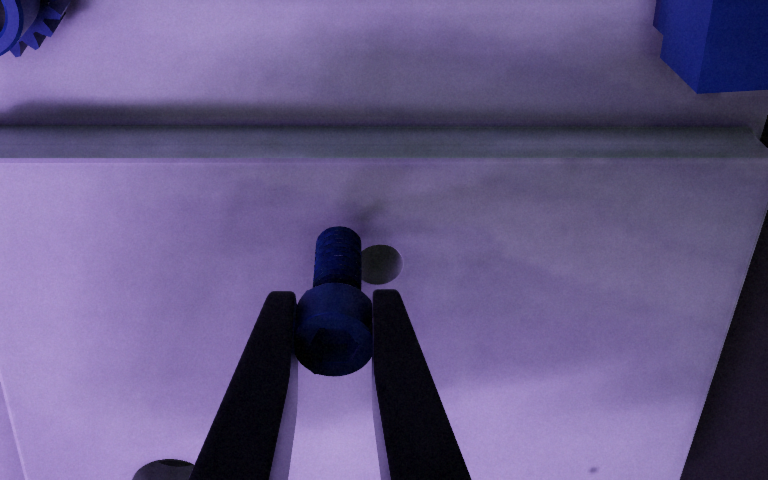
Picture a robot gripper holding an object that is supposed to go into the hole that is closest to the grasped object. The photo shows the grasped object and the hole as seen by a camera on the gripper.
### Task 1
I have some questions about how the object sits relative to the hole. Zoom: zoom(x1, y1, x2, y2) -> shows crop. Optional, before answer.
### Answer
zoom(230, 150, 460, 380)
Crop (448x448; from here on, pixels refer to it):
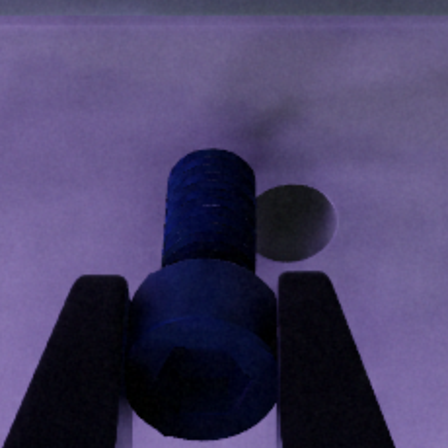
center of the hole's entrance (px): (290, 224)
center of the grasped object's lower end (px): (211, 181)
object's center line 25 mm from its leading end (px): (202, 351)
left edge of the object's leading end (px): (167, 185)
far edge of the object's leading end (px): (216, 219)
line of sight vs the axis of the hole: 34.4°
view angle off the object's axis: 32.8°
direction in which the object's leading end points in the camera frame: [-0.01, -0.54, 0.84]
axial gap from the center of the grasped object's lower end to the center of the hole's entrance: 5.7 mm
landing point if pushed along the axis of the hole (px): (209, 149)

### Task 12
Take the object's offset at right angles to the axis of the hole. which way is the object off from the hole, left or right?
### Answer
left

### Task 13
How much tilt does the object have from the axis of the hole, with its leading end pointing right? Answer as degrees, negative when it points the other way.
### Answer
4.3

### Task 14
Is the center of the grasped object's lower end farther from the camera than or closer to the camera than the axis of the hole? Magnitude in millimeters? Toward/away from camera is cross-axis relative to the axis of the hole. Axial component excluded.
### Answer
closer, 9.7 mm

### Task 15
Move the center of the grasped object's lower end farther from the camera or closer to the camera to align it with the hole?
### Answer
farther
